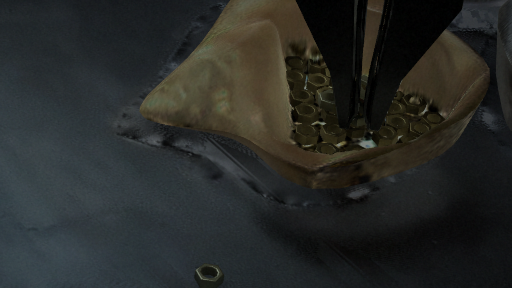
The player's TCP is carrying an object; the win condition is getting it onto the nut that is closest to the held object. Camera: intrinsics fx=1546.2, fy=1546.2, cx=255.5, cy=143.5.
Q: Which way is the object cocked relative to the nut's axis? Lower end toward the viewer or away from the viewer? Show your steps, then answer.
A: If it were straight, the object would be seen about 54° from end-on
It's seen about 47° from end-on
Its top leans 54 - 47 = 7° toward the viewer, so its lower end points away from the viewer
Answer: away

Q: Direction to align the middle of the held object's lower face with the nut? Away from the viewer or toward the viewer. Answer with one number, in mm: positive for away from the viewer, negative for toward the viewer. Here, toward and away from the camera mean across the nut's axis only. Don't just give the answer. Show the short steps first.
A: Lower end at (357, 118), nut at (354, 123)
Gap along the axis ≈ 5.5 mm
Pushed straight on, it lands at (355, 130)
Its miss has a component of 7.3 px toward the viewer
Scale that way ≈ 1.68 px/mm
Offset = 7.3 / 1.68 = 4.3 mm
Answer: +4.3
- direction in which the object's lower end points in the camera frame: [-0.06, 0.71, 0.70]
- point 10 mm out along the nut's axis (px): (359, 100)
